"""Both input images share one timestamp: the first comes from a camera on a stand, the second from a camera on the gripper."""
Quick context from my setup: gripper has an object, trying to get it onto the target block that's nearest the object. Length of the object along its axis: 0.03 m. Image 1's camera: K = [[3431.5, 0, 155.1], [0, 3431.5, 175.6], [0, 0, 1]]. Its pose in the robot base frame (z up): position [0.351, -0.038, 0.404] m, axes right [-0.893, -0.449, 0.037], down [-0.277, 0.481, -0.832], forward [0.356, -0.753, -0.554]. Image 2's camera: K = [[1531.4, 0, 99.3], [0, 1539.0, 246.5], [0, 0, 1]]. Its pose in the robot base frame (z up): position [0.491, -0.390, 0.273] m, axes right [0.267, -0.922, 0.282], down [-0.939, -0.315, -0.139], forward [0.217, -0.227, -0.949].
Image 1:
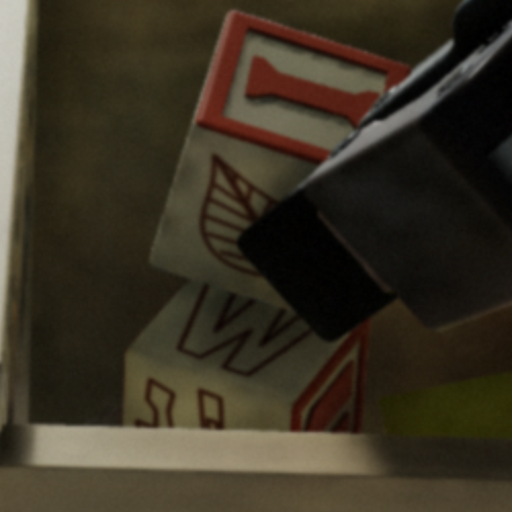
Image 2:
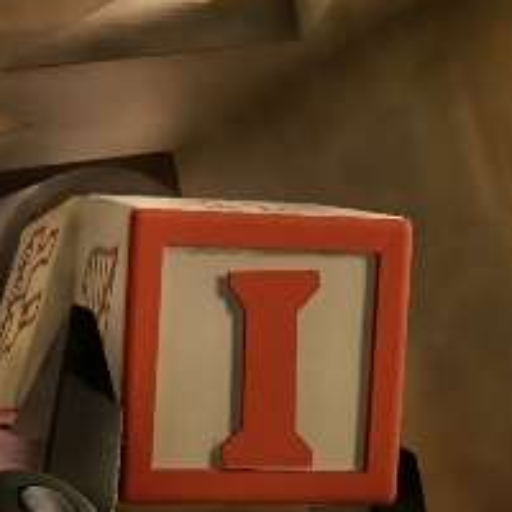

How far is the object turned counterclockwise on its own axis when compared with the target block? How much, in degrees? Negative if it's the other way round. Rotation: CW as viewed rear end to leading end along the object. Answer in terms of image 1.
16
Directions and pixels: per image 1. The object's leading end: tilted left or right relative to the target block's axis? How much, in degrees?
12° left
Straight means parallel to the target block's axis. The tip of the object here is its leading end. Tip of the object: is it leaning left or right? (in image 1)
Left.
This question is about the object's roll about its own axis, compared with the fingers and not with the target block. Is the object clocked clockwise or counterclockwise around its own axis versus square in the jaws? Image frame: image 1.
Counterclockwise
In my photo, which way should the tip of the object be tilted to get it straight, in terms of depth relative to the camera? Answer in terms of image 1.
Toward the camera
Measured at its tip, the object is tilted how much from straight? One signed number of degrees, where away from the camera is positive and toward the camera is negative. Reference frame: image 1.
+7°
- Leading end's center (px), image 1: (256, 236)
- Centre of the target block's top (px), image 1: (249, 327)
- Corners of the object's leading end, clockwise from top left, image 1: (183, 148), (362, 205), (333, 327), (146, 268)
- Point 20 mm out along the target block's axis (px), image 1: (256, 224)
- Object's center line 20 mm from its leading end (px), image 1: (289, 142)
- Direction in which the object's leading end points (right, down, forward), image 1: [-0.23, 0.73, 0.65]
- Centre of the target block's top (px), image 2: (150, 334)
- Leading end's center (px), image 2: (195, 323)
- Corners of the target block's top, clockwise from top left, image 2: (76, 189), (280, 262), (224, 479), (10, 412)
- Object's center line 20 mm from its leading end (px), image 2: (240, 347)
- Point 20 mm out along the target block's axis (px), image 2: (202, 320)
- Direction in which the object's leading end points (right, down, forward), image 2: [-0.18, -0.08, 0.98]
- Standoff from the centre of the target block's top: 17.9 mm
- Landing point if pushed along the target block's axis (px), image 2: (148, 336)
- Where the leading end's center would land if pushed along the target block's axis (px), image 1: (250, 328)
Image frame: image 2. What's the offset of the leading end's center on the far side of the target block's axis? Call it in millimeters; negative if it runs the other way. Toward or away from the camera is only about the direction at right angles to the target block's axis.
-0.3
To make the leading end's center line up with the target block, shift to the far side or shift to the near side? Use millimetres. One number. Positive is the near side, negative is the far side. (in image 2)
-0.3
